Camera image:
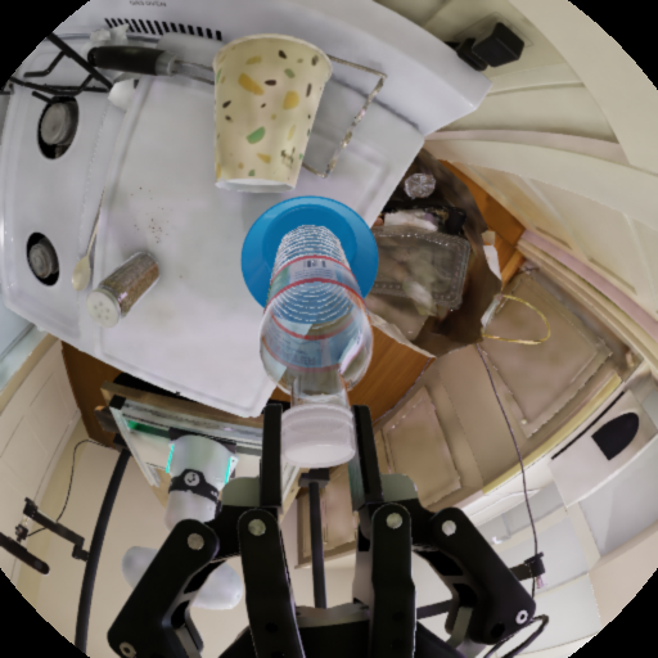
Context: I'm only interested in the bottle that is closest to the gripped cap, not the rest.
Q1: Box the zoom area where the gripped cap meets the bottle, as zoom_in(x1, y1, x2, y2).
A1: zoom_in(210, 360, 340, 490)
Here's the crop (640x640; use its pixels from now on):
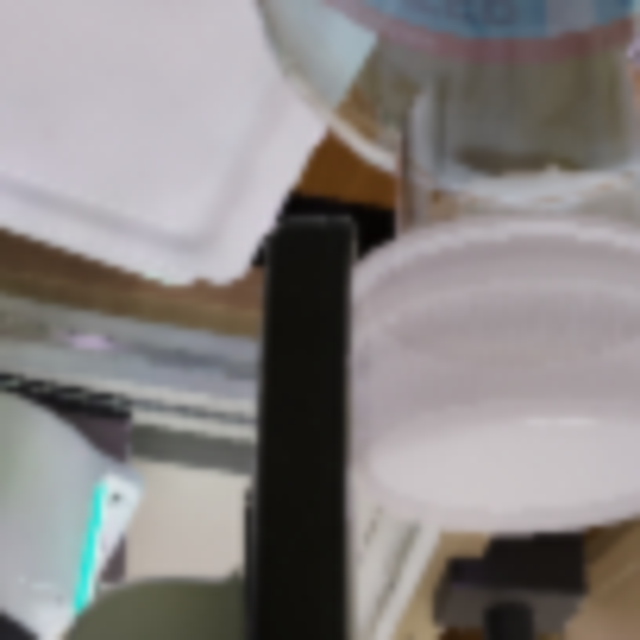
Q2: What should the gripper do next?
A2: Swing the gripped cap's back end 9° towards the camera, pivoting on its leading end. Move the gripped cap 1.9 mm right and 5.3 mm away from the camera. Then slide it straight on.
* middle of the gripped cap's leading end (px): (522, 303)
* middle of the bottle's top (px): (543, 266)
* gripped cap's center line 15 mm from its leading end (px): (533, 485)
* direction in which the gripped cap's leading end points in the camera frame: [-0.08, -0.70, 0.71]
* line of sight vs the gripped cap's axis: 63°
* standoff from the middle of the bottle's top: 7.7 mm
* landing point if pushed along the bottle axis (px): (518, 227)
